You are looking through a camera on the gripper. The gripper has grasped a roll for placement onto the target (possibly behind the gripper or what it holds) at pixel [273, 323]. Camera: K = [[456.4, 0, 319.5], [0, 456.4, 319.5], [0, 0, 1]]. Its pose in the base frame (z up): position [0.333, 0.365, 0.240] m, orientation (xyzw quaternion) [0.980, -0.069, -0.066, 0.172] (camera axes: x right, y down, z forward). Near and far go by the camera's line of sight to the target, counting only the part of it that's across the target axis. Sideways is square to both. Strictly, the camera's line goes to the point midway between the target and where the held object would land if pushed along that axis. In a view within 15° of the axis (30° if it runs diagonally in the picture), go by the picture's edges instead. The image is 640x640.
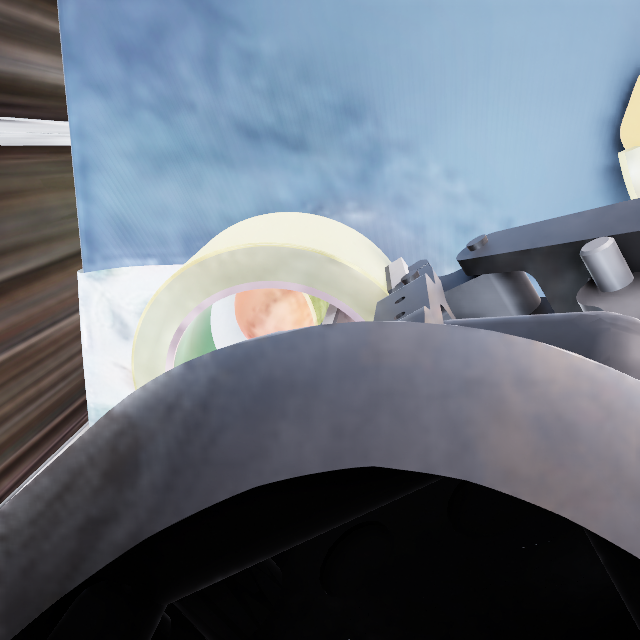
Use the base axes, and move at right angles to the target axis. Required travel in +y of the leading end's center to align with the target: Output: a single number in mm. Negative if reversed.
1.5
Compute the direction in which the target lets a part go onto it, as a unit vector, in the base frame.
[0.00, 0.00, -1.00]
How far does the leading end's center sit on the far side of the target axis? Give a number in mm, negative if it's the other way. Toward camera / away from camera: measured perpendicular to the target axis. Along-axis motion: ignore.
-4.8
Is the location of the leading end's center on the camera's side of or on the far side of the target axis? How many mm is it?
camera's side, 4.8 mm
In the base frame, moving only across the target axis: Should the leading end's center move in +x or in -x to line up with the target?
-x
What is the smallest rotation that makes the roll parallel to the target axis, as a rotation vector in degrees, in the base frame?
[-4, -2, 0]
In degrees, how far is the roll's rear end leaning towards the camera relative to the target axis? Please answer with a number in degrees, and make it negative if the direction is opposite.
-2
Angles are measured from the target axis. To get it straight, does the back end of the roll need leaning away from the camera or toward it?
Toward the camera
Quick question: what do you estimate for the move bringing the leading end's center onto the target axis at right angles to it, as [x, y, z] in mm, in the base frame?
[-10.4, 1.5, 0.0]
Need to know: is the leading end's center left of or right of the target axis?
right
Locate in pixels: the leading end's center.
[293, 330]
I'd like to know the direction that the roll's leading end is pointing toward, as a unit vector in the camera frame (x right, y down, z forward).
[0.06, -0.41, 0.91]
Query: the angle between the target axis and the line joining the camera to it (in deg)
24°
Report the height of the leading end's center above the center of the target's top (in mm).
7.4 mm
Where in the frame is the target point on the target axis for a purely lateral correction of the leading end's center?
[270, 329]
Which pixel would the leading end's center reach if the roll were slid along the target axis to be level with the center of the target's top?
[296, 324]
